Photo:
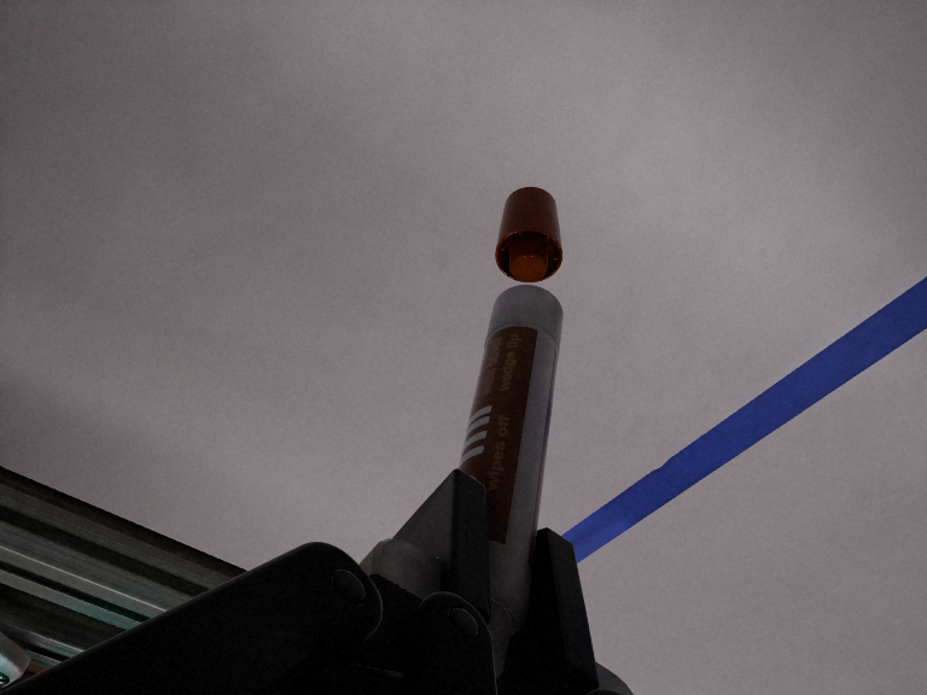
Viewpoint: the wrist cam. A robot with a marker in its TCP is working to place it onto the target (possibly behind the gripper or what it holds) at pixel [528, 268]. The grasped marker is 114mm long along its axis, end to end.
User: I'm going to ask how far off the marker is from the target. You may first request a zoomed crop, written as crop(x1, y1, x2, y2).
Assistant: crop(430, 210, 660, 440)
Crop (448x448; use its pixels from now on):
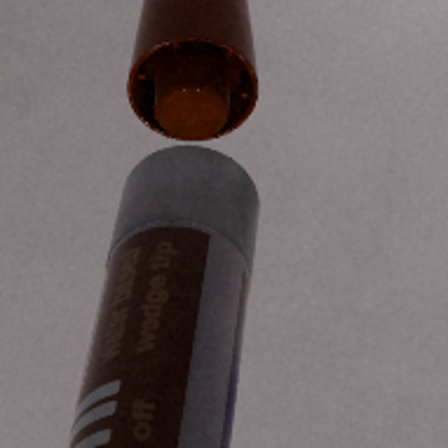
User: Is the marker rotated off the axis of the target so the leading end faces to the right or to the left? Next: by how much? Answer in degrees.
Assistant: 5° right
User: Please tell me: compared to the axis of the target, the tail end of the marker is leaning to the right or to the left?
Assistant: left
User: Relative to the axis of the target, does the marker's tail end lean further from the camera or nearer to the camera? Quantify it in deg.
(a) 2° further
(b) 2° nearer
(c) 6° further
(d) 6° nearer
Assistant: d
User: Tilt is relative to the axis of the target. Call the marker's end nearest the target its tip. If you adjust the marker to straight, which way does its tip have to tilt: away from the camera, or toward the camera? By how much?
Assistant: Toward the camera, 6 degrees
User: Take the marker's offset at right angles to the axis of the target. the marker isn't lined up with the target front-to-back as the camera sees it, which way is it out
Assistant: forward, toward the camera
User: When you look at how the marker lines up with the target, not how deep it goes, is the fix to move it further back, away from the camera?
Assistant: Yes
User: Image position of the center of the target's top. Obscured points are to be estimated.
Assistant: (192, 114)
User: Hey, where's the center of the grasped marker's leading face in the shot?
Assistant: (190, 201)
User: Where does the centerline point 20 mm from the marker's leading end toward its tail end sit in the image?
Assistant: (174, 298)
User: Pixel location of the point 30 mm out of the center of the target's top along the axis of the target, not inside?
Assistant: (187, 263)
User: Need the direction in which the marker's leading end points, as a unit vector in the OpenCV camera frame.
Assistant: [0.15, -0.60, 0.79]
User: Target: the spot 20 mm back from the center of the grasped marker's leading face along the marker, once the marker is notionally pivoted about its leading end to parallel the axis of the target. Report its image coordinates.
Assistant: (187, 311)
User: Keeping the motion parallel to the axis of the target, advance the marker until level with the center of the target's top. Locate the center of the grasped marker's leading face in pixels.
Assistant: (193, 97)
